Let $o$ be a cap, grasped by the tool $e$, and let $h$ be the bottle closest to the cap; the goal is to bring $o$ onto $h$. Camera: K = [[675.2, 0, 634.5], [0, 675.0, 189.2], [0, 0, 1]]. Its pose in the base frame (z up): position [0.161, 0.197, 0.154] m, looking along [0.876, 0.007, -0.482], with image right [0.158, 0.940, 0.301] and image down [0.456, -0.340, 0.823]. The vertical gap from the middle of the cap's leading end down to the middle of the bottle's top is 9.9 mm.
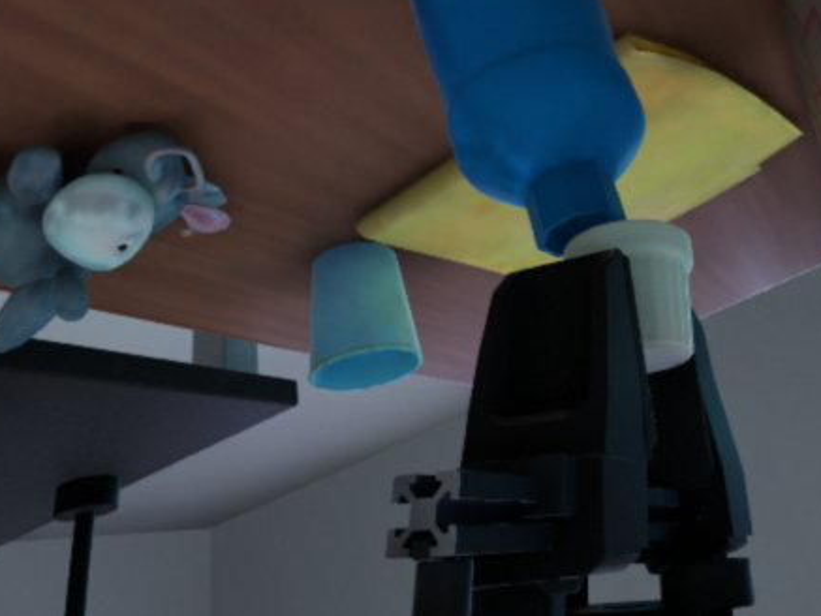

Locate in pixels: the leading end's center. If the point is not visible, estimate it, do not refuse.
(626, 246)

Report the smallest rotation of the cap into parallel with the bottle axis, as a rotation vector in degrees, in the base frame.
[-11, 1, 0]

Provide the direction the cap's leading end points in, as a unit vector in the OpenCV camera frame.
[-0.11, -0.87, 0.49]

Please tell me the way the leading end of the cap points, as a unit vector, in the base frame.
[0.01, 0.20, -0.98]

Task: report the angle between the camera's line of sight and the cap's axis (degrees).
66

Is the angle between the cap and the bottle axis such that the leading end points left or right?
right

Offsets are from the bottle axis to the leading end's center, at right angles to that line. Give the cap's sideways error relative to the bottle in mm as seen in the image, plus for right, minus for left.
+8.2 mm

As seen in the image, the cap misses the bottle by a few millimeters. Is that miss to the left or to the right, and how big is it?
To the right, 8.2 mm

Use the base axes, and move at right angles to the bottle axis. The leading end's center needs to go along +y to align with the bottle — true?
no

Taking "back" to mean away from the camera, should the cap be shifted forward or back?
back

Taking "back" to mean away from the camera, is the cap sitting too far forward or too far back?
too far forward

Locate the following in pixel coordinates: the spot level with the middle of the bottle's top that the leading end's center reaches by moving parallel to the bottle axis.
(612, 205)

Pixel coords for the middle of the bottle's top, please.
(582, 234)

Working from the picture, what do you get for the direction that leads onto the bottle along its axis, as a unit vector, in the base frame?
[0.00, 0.00, -1.00]
